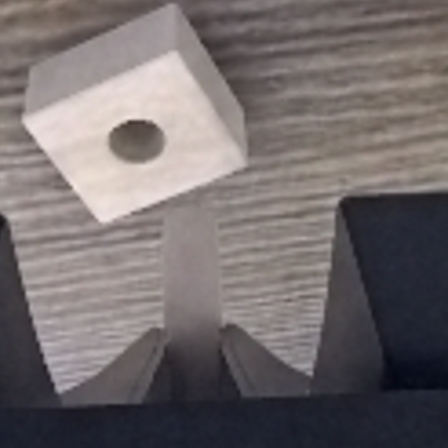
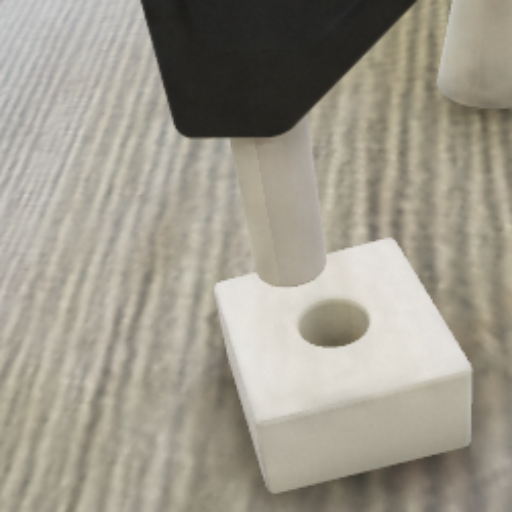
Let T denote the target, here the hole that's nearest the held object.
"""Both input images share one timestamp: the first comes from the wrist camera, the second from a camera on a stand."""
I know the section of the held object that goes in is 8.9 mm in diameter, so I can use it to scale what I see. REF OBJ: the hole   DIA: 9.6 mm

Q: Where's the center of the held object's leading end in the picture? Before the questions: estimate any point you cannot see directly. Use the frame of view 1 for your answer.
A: (189, 221)
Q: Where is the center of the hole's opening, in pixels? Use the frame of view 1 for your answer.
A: (137, 143)
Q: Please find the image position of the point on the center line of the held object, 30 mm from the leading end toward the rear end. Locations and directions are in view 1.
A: (193, 387)
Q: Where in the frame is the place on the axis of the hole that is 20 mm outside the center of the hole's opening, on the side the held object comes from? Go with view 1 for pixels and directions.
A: (136, 229)
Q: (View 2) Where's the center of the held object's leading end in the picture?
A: (291, 267)
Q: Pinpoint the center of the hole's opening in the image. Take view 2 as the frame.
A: (333, 320)
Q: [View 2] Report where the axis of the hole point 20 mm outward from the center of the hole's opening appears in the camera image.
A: (320, 203)
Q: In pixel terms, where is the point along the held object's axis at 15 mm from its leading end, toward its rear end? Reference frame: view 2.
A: (275, 163)
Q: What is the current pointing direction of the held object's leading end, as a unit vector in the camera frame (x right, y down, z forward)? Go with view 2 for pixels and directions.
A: [0.23, 0.74, 0.63]
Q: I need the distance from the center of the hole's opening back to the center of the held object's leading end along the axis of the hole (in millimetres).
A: 16.4 mm
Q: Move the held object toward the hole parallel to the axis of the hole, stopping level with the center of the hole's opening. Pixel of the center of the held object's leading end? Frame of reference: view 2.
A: (304, 362)
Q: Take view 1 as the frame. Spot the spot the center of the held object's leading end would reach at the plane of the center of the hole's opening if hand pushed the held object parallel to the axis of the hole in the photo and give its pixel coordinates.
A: (186, 152)
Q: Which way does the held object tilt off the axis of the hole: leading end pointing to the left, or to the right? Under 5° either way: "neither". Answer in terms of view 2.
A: neither
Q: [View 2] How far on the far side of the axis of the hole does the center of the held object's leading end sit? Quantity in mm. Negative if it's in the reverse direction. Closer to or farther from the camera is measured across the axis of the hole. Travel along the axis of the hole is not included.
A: -7.5
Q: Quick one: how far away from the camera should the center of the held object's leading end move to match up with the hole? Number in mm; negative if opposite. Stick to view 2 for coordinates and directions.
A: +7.5
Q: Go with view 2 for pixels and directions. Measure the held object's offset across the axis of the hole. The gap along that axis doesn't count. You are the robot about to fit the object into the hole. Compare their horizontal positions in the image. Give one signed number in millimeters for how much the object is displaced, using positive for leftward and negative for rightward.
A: +4.5 mm
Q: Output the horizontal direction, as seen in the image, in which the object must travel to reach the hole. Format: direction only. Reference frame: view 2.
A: right
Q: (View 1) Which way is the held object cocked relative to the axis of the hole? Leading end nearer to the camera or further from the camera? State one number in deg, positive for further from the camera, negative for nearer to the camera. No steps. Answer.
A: -1
